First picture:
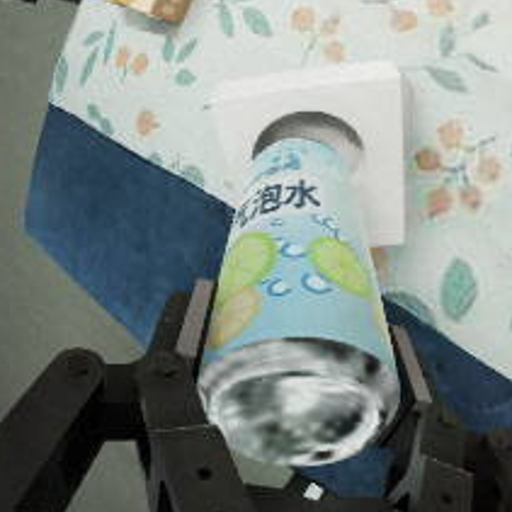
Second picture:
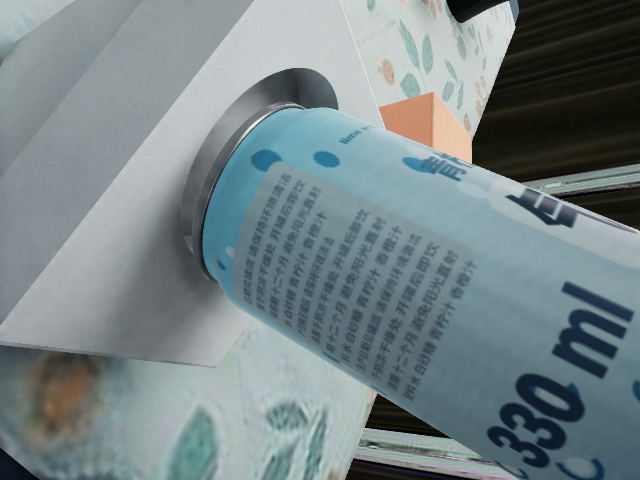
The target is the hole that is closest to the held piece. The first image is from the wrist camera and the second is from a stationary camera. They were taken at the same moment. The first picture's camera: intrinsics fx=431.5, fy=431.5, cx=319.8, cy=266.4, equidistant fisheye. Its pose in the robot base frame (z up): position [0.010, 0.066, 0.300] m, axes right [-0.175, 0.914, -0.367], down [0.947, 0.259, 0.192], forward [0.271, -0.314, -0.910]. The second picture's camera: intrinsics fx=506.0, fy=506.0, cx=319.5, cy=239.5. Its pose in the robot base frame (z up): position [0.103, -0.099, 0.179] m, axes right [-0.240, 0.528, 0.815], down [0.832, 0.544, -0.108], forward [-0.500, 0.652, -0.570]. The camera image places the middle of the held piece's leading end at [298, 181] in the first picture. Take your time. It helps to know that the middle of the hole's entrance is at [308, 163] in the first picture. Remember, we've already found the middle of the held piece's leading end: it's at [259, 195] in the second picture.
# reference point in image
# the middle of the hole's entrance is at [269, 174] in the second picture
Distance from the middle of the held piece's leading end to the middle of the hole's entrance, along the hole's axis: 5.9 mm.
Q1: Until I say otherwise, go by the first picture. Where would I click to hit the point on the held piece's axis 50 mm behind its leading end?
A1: [297, 230]
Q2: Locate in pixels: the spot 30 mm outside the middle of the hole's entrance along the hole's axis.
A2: [308, 195]
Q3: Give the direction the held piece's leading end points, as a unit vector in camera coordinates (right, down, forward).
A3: [-0.04, -0.59, 0.81]
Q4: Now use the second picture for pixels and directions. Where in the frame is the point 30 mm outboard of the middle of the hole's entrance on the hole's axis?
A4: [351, 228]
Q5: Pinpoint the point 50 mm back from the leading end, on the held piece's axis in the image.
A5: [431, 281]
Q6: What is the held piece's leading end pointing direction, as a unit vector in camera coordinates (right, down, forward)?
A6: [-0.83, -0.43, 0.35]
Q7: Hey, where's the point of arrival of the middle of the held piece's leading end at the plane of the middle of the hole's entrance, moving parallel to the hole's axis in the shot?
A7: [244, 185]
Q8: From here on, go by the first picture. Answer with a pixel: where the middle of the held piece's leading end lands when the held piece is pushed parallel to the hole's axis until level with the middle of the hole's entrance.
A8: [298, 175]
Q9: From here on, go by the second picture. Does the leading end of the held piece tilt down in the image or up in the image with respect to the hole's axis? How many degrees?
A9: down, 7°
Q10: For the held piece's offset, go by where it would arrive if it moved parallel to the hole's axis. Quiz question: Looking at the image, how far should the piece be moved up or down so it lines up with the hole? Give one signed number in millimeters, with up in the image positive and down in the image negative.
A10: +6.4 mm
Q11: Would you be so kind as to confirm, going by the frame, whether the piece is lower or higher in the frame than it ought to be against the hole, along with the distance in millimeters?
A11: Lower, 6.4 mm
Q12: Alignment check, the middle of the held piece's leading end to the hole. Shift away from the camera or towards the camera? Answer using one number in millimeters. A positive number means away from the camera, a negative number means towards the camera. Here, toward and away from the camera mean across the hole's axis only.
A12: 7.2
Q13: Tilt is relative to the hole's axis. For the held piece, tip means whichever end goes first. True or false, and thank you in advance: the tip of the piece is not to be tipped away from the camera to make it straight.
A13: False
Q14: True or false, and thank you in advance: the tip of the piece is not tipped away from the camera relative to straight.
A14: True
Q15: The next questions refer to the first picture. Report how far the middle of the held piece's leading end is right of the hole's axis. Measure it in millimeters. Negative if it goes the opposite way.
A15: -5.3
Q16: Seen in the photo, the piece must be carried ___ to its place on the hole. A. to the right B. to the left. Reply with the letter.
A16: A
